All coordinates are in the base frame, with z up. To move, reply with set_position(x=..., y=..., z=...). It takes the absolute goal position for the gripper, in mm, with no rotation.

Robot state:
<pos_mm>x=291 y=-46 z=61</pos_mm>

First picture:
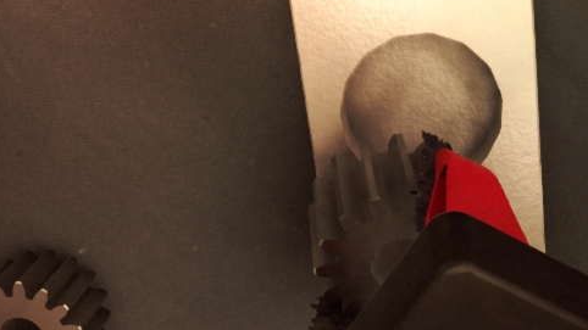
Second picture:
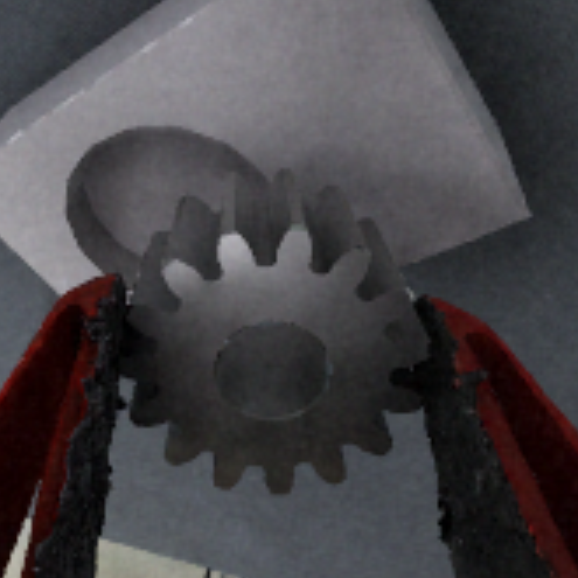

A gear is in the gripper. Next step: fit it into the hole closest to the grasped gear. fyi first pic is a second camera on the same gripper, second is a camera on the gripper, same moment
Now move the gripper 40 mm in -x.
set_position(x=251, y=-46, z=61)
